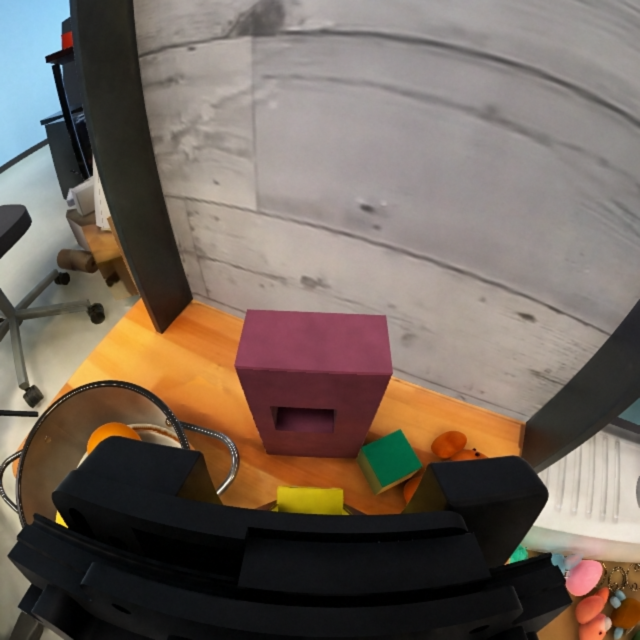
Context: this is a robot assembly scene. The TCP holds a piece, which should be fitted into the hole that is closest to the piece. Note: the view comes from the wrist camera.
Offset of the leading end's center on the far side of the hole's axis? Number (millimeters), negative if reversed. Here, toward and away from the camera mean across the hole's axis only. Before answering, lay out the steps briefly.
Leading end at [311, 487], hole at [304, 421]
Gap along the axis ≈ 34.7 mm
Pushed straight in, it lands at [314, 423]
Its miss has a component of 1.7 px away from the camera
Scale that way ≈ 0.73 px/mm
Offset = 1.7 / 0.73 = 2.3 mm
Answer: 2.3
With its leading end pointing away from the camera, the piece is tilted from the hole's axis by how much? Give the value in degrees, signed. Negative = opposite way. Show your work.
If it were straight, the piece would be seen about 79° from end-on
It's seen about 92° from end-on
Its rear end leans 92 - 79 = 13° away from the camera, so its leading end points towards the camera
Answer: -13
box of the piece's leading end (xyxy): [277, 484, 344, 489]
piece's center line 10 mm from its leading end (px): [310, 507]
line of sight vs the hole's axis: 67 deg
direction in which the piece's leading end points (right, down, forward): [0.04, -0.88, 0.46]
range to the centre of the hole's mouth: 17.3 cm
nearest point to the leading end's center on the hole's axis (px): [300, 485]
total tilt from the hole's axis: 13 deg
